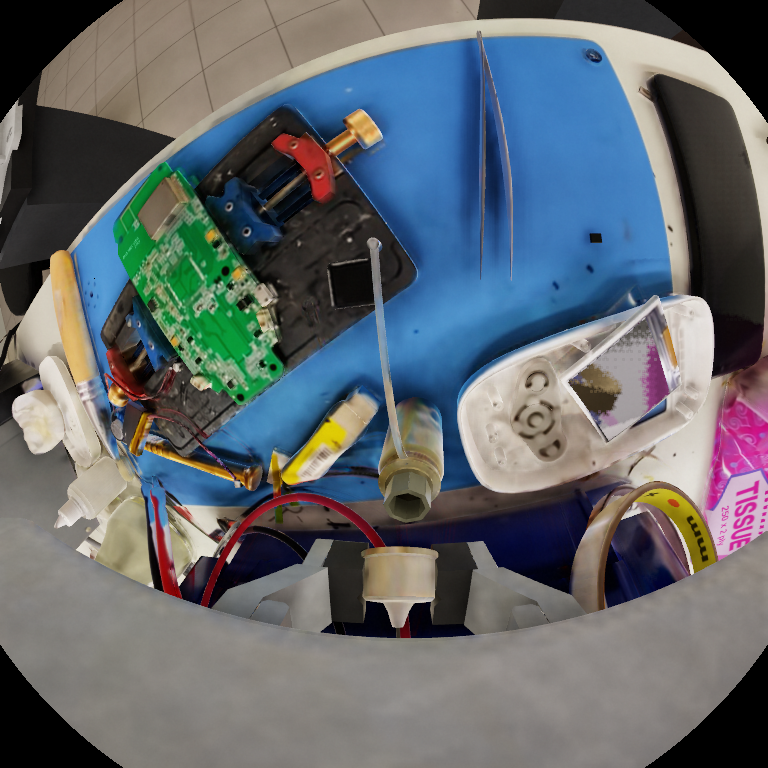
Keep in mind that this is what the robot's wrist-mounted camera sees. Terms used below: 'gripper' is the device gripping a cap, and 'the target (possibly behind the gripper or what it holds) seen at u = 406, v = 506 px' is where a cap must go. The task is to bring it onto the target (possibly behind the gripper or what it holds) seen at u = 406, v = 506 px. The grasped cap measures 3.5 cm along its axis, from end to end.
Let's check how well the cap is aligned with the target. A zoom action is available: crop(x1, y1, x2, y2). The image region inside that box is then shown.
crop(320, 440, 560, 680)
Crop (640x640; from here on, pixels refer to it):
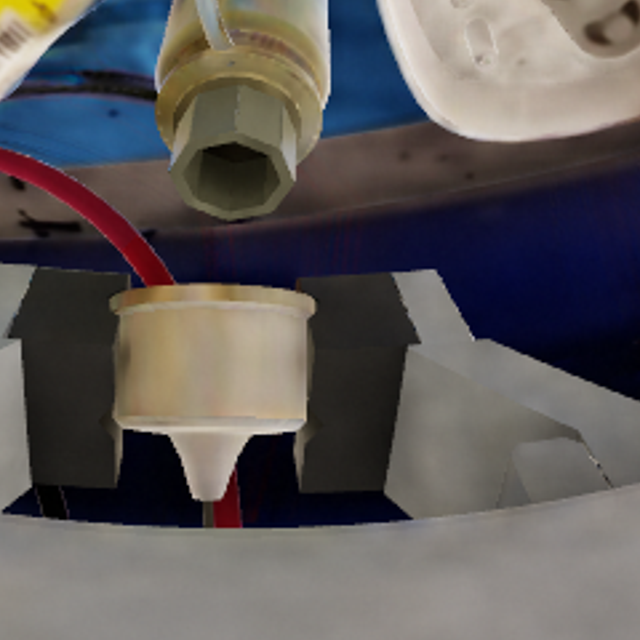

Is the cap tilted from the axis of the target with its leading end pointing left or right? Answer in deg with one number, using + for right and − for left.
-6

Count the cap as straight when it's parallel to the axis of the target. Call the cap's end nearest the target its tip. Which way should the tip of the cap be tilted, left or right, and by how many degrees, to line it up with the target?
Right, 6 degrees

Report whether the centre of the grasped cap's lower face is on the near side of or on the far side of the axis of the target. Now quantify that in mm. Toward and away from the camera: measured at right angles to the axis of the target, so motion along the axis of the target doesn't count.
Far side, 2 mm

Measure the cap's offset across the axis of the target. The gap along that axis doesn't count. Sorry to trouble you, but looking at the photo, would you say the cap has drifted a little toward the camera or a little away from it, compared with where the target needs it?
away

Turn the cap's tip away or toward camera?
away

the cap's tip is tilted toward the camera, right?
yes

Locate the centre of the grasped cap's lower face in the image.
(212,305)

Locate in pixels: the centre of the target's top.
(231,178)

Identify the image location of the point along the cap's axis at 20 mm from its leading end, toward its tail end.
(207,506)

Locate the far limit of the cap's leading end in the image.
(205,322)

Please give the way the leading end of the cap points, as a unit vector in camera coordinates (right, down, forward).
[0.04, -0.75, 0.67]

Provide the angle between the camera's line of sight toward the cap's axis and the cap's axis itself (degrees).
79°

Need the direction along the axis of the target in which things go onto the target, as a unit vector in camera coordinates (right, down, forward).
[0.14, -0.37, 0.92]

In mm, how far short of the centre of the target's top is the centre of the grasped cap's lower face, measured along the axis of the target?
17 mm

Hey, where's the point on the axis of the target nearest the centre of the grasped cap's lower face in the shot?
(217,294)

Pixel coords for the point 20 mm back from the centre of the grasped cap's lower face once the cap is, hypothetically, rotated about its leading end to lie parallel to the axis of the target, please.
(186,485)

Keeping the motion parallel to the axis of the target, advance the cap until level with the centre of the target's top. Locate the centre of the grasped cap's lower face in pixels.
(227,189)
